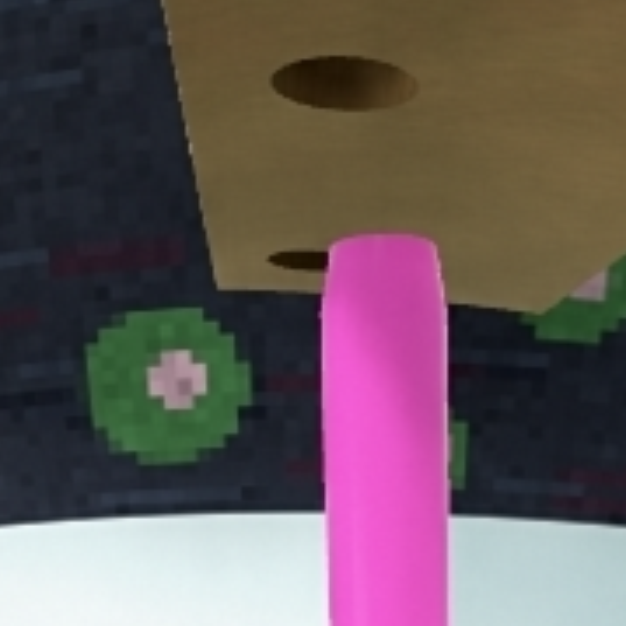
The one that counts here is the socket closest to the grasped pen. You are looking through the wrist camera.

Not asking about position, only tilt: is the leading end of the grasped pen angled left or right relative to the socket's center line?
Left
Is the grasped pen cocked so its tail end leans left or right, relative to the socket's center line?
Right
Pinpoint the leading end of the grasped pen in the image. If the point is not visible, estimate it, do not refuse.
(382, 246)
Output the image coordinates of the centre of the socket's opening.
(345, 85)
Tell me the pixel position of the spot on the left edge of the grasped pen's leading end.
(326, 248)
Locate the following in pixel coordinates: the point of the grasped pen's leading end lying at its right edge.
(438, 246)
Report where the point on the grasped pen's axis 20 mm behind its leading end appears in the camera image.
(388, 569)
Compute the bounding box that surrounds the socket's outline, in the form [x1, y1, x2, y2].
[270, 56, 420, 110]
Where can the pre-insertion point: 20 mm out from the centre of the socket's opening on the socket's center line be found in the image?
(316, 385)
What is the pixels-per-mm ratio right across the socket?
17.1
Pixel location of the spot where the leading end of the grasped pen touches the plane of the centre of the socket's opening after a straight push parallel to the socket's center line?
(398, 86)
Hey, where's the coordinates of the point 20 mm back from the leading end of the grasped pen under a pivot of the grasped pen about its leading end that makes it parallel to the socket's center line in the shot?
(357, 569)
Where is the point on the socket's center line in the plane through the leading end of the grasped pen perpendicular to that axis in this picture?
(328, 245)
